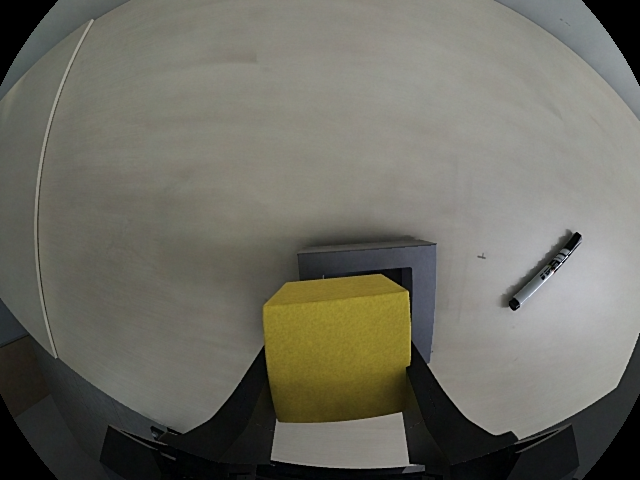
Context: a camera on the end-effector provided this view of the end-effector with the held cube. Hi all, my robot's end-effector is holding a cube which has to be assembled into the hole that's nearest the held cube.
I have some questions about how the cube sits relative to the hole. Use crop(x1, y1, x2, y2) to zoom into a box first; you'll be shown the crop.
crop(180, 210, 440, 470)
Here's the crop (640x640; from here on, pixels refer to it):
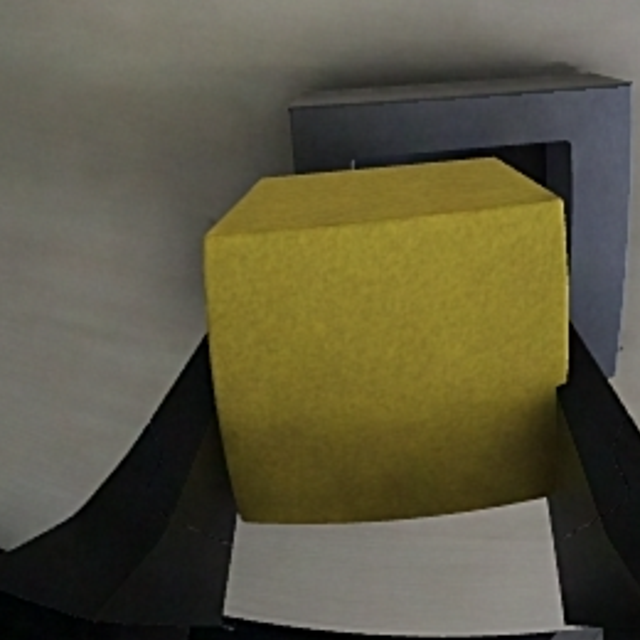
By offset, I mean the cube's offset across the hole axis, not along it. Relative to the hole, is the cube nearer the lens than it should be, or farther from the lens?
Nearer
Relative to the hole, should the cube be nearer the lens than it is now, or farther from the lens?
Farther
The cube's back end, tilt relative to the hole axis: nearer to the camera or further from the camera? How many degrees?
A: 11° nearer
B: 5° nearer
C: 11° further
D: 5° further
B
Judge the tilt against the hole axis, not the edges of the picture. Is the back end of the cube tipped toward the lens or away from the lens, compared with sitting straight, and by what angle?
Toward the lens, 5°
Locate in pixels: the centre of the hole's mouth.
(465, 255)
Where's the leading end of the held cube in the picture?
(386, 281)
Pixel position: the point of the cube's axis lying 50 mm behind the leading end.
(392, 370)
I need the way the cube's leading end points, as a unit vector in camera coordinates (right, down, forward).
[0.04, 0.01, 1.00]
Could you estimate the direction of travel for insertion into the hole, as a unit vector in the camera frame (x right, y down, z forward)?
[0.04, -0.09, 1.00]
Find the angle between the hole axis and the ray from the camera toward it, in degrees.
24°
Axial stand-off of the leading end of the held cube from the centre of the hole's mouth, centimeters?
2.4 cm
